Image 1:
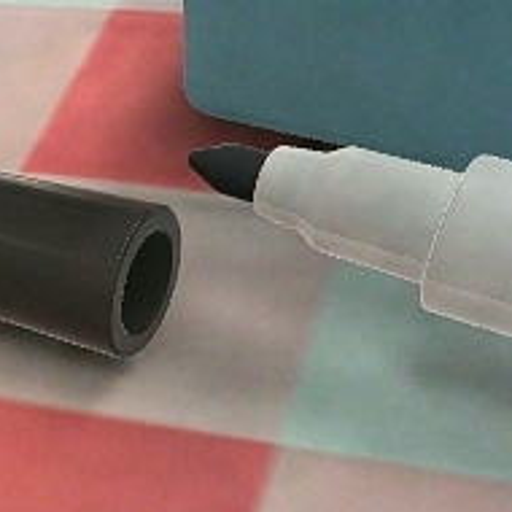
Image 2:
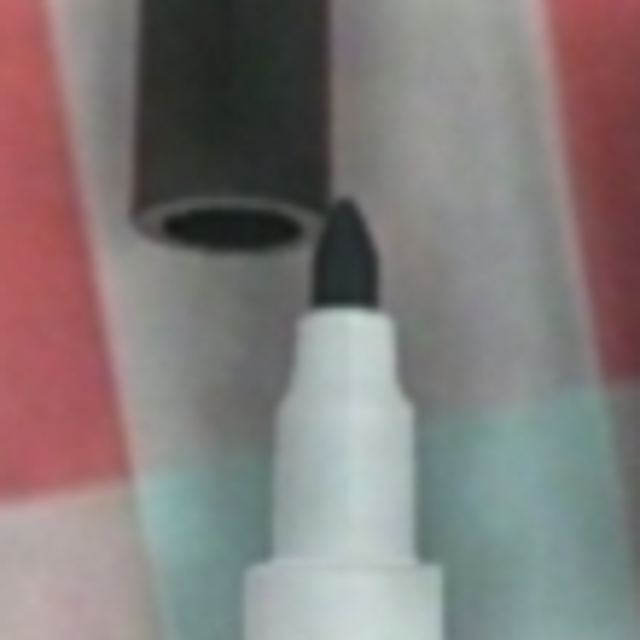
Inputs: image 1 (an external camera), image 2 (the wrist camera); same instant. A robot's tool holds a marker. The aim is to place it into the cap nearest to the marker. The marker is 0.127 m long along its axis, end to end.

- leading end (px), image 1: (189, 157)
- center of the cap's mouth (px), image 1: (147, 283)
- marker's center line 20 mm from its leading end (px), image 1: (384, 213)
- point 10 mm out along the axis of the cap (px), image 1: (238, 307)
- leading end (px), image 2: (345, 199)
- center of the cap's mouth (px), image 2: (232, 228)
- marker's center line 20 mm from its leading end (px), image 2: (345, 480)
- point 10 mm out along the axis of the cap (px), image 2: (231, 358)
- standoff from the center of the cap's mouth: 0.6 mm
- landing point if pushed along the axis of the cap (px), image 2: (345, 191)
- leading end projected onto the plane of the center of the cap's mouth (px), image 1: (184, 156)
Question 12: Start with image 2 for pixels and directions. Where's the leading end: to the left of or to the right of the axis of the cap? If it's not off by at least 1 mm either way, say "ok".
right
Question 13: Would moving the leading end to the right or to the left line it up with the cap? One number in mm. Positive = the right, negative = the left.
-8.5
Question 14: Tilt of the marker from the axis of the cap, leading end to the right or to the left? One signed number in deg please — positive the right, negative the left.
-1
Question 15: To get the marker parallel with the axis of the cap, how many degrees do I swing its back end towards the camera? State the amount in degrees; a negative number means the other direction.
5
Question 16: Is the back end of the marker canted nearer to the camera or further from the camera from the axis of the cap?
further
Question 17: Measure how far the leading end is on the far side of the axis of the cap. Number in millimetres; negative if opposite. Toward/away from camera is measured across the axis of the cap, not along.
-10.0
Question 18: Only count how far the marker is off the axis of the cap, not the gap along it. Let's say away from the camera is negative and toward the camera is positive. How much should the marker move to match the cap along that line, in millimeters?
-10.0 mm
